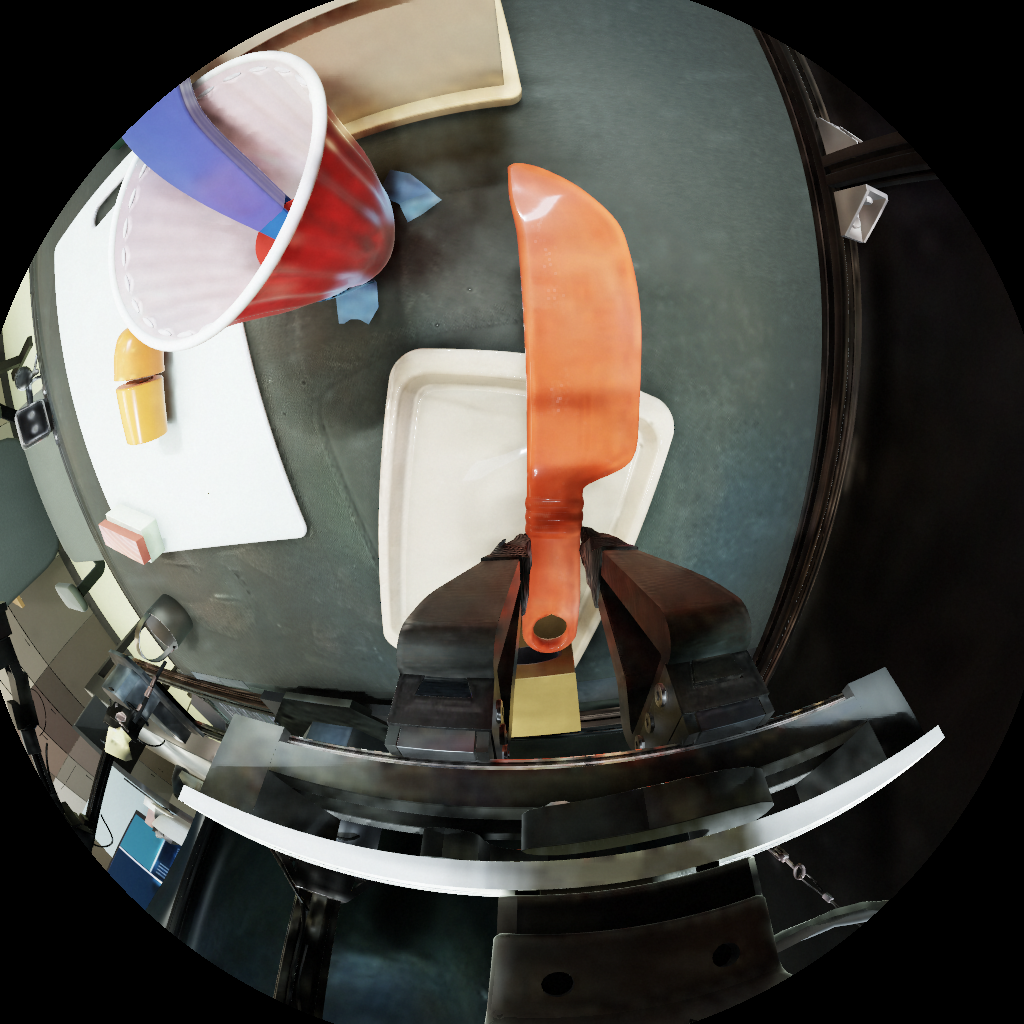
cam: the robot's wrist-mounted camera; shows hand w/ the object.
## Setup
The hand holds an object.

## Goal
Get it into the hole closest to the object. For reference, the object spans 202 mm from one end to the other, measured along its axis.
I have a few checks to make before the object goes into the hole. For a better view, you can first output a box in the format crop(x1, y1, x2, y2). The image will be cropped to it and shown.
crop(470, 510, 690, 730)
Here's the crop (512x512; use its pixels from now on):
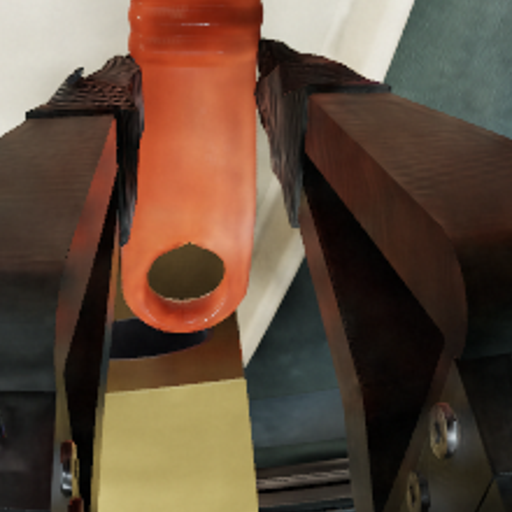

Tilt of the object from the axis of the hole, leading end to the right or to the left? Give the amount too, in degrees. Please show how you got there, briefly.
Leading end at (180, 324)
50 mm back along its center line: (198, 122)
If it were straight, that would be at (146, 136)
The difference has a component of 54.8 px to the right
At about 5.77 px/mm, that's 54.8 / 5.77 = 9.5 mm
Its tail end leans asin(9.5 / 50) = 11° that way, so its leading end points to the left
Answer: left, 11°

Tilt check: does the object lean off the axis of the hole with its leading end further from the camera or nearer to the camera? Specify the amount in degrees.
nearer, 2°

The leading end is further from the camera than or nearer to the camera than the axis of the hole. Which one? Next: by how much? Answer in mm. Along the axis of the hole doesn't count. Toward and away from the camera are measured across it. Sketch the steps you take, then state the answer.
Leading end at (180, 324), hole at (139, 337)
Gap along the axis ≈ 0.8 mm
Pushed straight in, it lands at (180, 327)
Its miss has a component of 2.1 px further from the camera
Scale that way ≈ 3.59 px/mm
Offset = 2.1 / 3.59 = 0.6 mm
Answer: further, 0.6 mm
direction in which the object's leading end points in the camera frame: [-0.01, 0.91, 0.42]
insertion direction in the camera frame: [0.18, 0.87, 0.46]
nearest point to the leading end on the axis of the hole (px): (139, 335)
